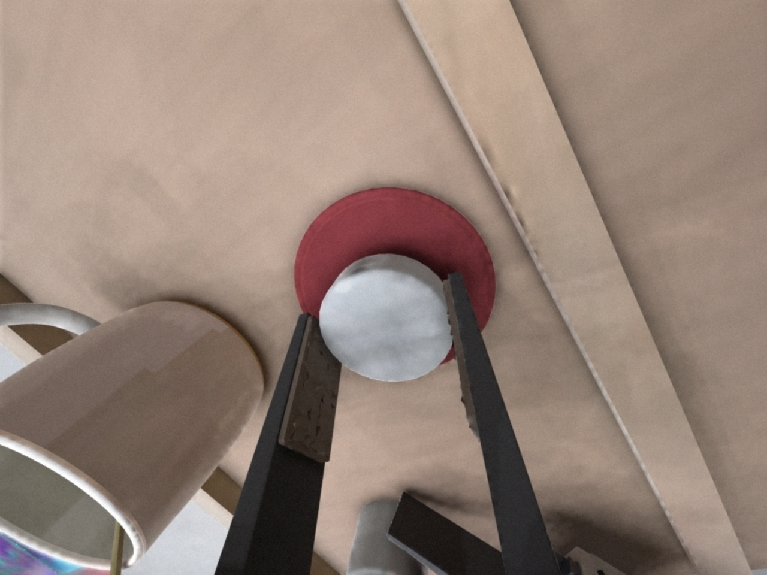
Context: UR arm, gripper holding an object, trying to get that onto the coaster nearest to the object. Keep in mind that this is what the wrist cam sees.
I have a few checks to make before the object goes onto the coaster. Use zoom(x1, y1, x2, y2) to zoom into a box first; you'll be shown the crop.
zoom(200, 130, 590, 520)
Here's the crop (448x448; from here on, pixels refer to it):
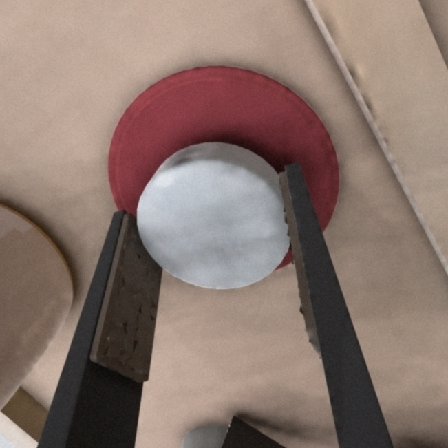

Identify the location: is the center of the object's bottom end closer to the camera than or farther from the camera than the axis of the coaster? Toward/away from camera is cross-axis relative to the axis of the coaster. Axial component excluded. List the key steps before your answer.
Leading end at (217, 206), coaster at (217, 187)
Gap along the axis ≈ 11.3 mm
Pushed straight on, it lands at (221, 192)
Its miss has a component of 2.9 px farther from the camera
Scale that way ≈ 2.3 px/mm
Offset = 2.9 / 2.3 = 1.3 mm
So: Farther

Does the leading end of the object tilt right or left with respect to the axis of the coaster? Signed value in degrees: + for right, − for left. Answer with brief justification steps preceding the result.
Leading end at (217, 206)
10 mm back along its center line: (213, 222)
If it were straight, that would be at (213, 221)
The difference has a component of 0.7 px right
At about 3.05 px/mm, that's 0.7 / 3.05 = 0.2 mm
Its tail end leans asin(0.2 / 10) = 1° that way, so its leading end points left
So: -1

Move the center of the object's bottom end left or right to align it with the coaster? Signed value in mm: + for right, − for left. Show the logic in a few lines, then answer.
Leading end at (217, 206), coaster at (217, 187)
Gap along the axis ≈ 11.3 mm
Pushed straight on, it lands at (221, 192)
Its miss has a component of 5.7 px right
Scale that way ≈ 2.6 px/mm
Offset = 5.7 / 2.6 = 2.2 mm
So: -2.2

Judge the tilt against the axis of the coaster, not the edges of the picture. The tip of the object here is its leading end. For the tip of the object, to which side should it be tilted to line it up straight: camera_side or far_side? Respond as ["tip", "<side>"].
["tip", "far_side"]

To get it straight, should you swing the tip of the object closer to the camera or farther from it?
farther

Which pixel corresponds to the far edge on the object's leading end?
(201, 257)

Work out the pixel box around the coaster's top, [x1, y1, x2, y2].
[107, 65, 339, 279]

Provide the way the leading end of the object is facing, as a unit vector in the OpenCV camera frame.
[0.15, -0.46, 0.87]
